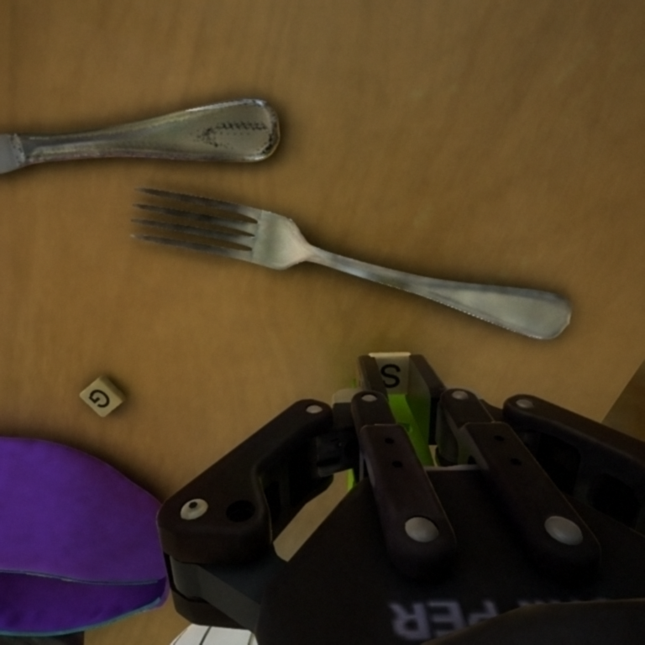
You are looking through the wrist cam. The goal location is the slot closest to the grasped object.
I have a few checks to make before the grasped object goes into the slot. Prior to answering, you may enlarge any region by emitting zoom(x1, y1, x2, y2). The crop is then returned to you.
zoom(330, 340, 450, 460)
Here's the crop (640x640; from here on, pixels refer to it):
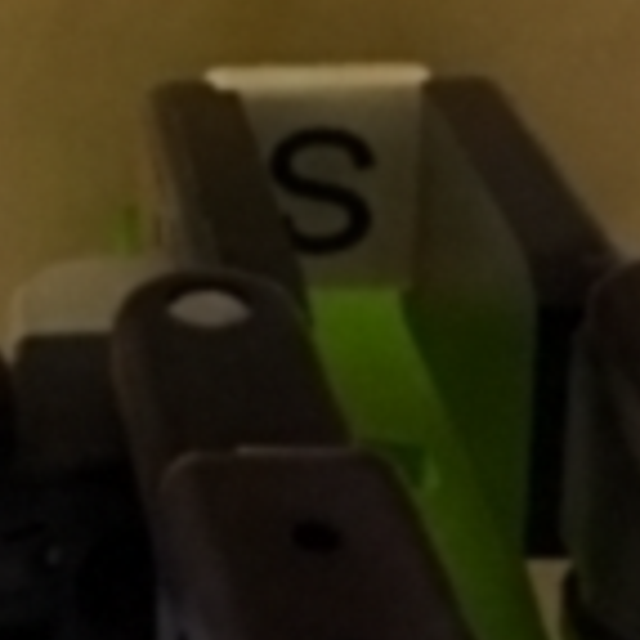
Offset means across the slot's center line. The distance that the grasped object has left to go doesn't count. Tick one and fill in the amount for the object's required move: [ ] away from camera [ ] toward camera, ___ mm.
Toward camera, 6.1 mm
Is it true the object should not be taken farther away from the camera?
Yes
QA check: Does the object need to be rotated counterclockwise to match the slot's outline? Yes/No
No
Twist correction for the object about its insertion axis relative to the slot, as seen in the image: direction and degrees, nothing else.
clockwise 6°
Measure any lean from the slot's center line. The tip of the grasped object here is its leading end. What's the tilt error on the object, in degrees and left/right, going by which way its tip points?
5° right
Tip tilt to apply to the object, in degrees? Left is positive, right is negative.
+5°
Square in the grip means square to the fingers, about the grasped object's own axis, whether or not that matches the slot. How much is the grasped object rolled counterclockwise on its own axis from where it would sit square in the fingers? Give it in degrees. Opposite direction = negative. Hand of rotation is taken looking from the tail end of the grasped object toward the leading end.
1
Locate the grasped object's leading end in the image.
(311, 282)
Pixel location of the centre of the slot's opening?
(310, 455)
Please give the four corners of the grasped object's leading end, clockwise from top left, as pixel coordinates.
(195, 271), (415, 266), (429, 293), (203, 298)
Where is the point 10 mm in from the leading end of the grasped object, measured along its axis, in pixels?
(316, 173)
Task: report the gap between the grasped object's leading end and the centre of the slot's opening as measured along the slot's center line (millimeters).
12.5
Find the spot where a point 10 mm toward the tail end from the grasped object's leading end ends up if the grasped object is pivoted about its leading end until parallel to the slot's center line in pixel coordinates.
(326, 174)
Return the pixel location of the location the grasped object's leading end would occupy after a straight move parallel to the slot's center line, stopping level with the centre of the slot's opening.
(292, 411)
